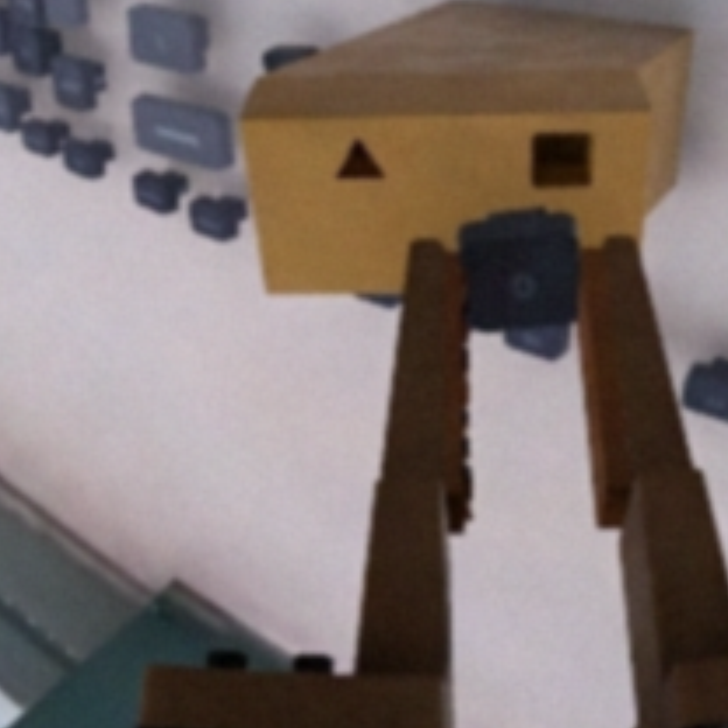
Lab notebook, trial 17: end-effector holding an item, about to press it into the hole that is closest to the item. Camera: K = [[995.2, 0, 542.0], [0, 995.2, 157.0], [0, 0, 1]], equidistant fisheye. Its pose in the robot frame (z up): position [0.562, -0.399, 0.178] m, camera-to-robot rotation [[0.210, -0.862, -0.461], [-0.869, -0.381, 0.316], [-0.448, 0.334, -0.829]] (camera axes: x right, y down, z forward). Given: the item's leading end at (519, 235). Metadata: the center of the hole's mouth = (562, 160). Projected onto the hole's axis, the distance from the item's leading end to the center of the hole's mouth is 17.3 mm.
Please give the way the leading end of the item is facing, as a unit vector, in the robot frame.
[0.00, 0.52, -0.85]

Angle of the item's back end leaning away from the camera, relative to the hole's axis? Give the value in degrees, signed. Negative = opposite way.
0

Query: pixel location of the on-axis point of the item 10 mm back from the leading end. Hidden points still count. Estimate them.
(522, 277)

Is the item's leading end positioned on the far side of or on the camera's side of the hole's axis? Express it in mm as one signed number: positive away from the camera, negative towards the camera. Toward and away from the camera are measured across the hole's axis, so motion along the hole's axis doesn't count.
1.2

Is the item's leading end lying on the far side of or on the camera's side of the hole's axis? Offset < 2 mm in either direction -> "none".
none

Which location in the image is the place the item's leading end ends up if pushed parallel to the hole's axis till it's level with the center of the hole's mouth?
(513, 174)

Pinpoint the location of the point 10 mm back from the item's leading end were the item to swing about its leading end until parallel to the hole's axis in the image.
(523, 277)

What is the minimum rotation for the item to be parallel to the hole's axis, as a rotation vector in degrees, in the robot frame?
[0, 0, 0]

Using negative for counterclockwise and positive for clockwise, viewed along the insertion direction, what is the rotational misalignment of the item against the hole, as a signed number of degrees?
-6°

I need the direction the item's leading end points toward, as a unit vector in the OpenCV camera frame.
[-0.07, -0.49, 0.87]
